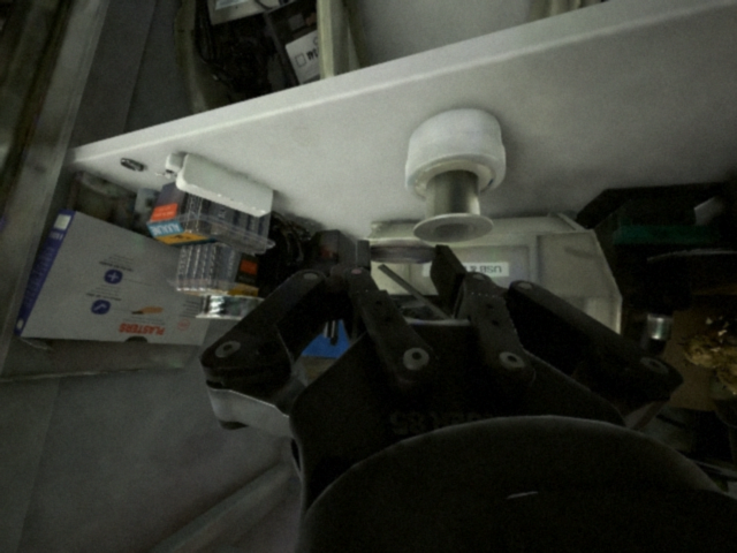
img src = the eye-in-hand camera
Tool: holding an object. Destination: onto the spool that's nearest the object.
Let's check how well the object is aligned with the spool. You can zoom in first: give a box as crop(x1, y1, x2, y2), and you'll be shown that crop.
crop(250, 90, 540, 380)
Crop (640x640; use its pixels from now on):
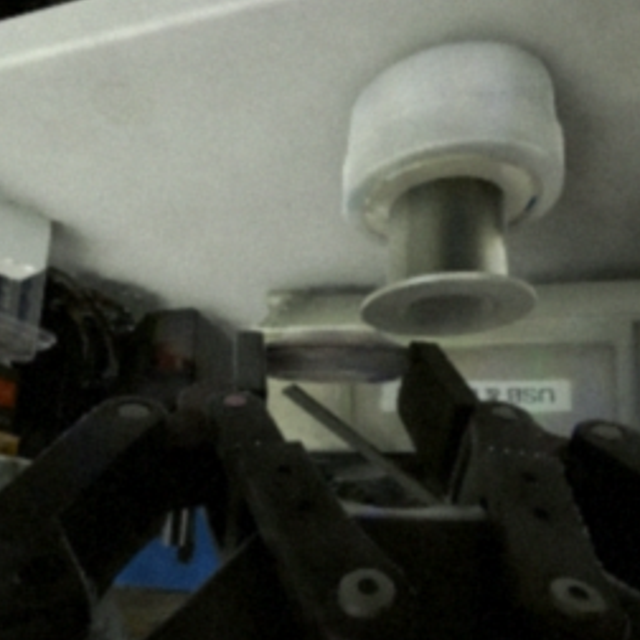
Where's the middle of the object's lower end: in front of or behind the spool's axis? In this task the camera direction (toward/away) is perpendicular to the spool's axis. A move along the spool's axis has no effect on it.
behind
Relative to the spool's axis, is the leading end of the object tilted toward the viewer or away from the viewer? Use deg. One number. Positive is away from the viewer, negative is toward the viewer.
-9
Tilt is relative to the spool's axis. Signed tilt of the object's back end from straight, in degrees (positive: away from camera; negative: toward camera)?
+9°
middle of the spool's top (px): (445, 312)
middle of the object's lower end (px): (333, 337)
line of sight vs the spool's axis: 70°
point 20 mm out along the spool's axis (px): (445, 386)
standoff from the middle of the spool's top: 5.6 mm
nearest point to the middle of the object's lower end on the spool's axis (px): (445, 332)
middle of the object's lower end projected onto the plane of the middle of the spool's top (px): (334, 318)
